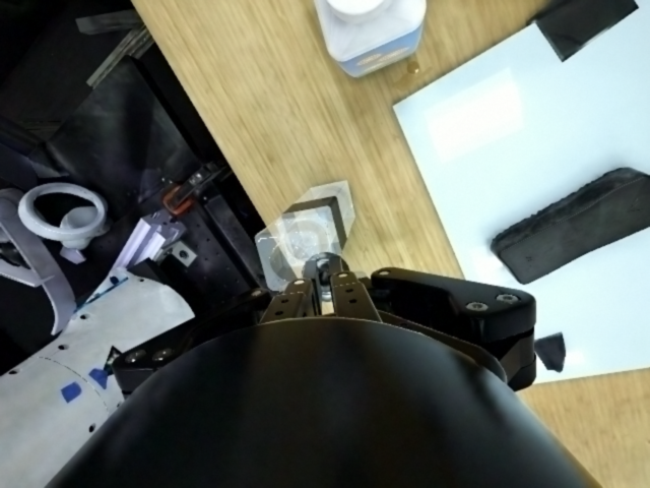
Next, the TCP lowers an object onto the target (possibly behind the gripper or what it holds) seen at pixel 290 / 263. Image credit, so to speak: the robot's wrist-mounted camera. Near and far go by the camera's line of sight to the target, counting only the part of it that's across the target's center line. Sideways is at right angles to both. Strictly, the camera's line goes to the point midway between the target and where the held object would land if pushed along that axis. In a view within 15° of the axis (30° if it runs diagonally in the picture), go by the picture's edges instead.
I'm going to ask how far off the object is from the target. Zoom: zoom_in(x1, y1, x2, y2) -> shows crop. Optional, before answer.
zoom_in(180, 140, 430, 390)
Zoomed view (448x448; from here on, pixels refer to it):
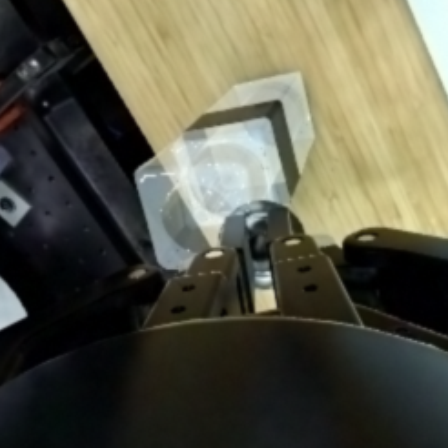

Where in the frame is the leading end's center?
(262, 244)

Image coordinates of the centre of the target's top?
(198, 221)

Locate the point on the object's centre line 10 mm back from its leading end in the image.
(261, 247)

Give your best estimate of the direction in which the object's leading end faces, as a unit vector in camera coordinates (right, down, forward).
[0.04, 0.03, 1.00]

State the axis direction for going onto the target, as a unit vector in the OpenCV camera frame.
[0.22, -0.42, 0.88]

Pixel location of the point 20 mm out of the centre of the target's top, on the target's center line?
(179, 248)

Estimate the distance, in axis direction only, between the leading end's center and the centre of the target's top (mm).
13

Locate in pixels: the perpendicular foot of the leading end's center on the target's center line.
(186, 238)

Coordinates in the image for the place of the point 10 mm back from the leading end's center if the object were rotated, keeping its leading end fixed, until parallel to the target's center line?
(255, 260)

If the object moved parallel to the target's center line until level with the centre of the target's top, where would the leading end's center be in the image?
(269, 226)

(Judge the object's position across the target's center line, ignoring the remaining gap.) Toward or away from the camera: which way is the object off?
Toward the camera

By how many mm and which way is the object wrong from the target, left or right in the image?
25 mm right

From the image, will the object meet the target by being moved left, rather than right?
Yes

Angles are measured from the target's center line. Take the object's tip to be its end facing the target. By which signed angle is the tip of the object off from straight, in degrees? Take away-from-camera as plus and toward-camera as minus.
+29°

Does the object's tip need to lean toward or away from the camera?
It needs to lean toward the camera.

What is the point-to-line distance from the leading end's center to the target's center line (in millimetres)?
28

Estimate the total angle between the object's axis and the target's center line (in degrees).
29
